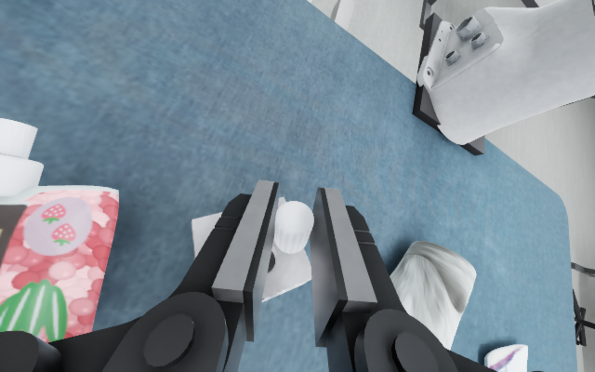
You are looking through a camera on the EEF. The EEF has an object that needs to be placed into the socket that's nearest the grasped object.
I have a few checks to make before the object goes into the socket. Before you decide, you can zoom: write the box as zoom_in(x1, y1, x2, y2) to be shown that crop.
zoom_in(220, 180, 350, 310)
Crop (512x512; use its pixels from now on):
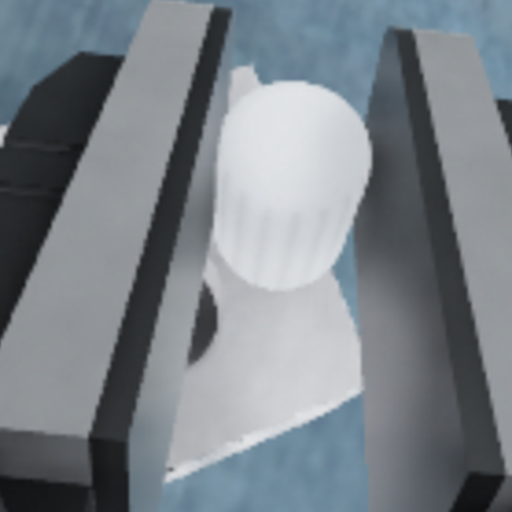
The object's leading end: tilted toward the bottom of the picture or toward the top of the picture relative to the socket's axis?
Down
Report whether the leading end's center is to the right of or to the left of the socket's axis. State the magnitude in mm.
13 mm right
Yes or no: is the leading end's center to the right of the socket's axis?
Yes
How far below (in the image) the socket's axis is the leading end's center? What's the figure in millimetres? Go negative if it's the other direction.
-2
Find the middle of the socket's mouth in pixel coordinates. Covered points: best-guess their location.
(151, 302)
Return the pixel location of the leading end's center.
(278, 229)
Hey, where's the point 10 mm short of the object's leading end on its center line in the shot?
(287, 184)
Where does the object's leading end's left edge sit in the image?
(213, 227)
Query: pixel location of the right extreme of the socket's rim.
(224, 305)
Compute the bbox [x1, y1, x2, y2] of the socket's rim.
[76, 232, 223, 382]
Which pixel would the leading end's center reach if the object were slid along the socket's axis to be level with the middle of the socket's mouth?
(252, 289)
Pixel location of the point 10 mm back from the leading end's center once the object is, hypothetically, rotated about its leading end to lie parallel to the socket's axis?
(293, 195)
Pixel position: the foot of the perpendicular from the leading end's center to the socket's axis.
(151, 244)
